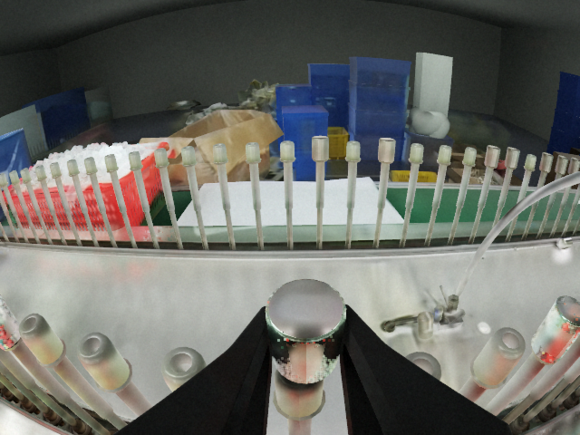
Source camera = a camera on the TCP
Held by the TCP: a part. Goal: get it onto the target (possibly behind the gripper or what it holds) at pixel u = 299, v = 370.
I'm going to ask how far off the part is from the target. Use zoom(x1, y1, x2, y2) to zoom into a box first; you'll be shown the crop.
zoom(190, 255, 370, 435)
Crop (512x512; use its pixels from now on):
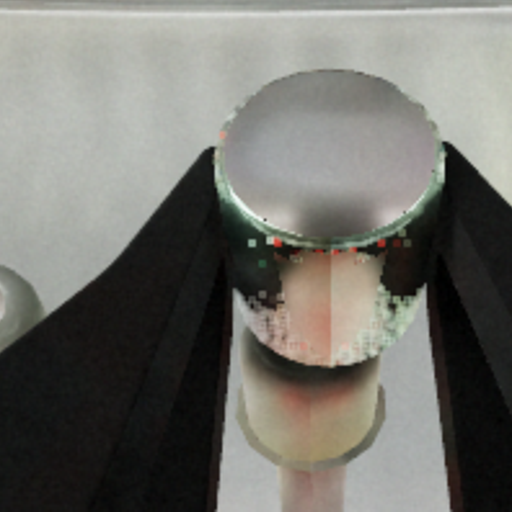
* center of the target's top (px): (310, 329)
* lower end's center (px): (329, 283)
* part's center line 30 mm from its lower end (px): (329, 159)
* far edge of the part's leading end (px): (329, 208)
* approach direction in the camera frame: [0.02, 0.86, 0.51]
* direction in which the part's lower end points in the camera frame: [0.04, 0.81, 0.58]
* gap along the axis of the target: 0.005 m
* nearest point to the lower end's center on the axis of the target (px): (310, 311)
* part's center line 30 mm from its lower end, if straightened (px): (332, 142)
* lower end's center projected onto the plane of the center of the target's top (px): (328, 302)

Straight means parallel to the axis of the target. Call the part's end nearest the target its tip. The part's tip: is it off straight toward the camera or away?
Away, by 5°.

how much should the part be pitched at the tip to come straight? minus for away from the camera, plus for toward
+5°

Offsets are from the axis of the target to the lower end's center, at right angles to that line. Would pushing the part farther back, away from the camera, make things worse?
Yes

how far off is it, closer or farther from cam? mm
farther, 5 mm
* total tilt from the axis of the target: 5 degrees
